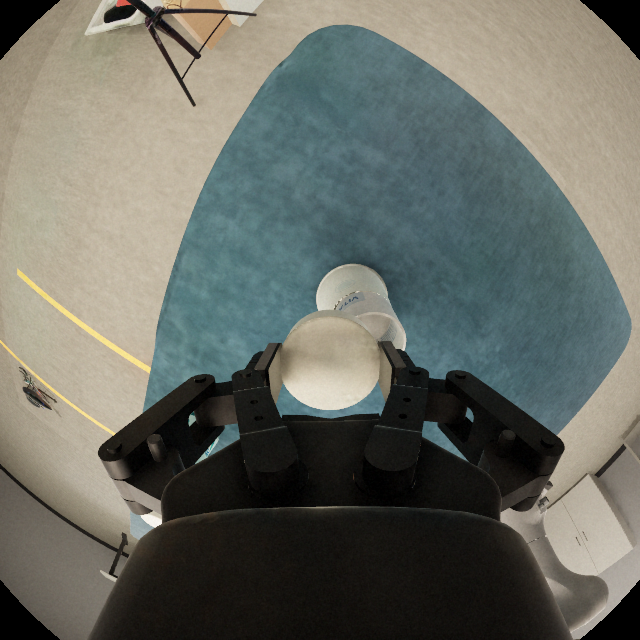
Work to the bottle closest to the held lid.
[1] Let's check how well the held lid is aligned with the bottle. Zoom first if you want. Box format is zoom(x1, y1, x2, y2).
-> zoom(210, 190, 470, 450)
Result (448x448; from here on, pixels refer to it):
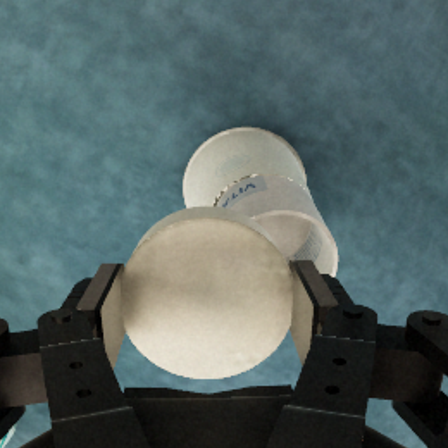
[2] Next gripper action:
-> Swing the held lid's rear end 8.9 degrees to the far side, pivoting on its leading end. Shift the held lid 2.69 cm right and 1.42 cm to the far side. Then slide it straight on.
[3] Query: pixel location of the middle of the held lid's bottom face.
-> (206, 281)
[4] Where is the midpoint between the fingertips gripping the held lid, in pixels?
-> (207, 294)
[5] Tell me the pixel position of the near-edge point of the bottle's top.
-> (270, 210)
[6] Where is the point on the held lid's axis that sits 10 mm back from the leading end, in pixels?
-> (206, 293)
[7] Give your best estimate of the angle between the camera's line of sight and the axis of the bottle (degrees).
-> 30.8
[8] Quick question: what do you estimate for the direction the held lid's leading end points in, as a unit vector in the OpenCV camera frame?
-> [0.03, -0.27, 0.96]
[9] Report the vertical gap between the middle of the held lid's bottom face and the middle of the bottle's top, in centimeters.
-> 2.46
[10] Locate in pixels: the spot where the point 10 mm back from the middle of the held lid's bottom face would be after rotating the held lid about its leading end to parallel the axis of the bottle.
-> (207, 297)
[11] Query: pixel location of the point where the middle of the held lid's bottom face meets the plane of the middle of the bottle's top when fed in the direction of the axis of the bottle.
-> (205, 248)
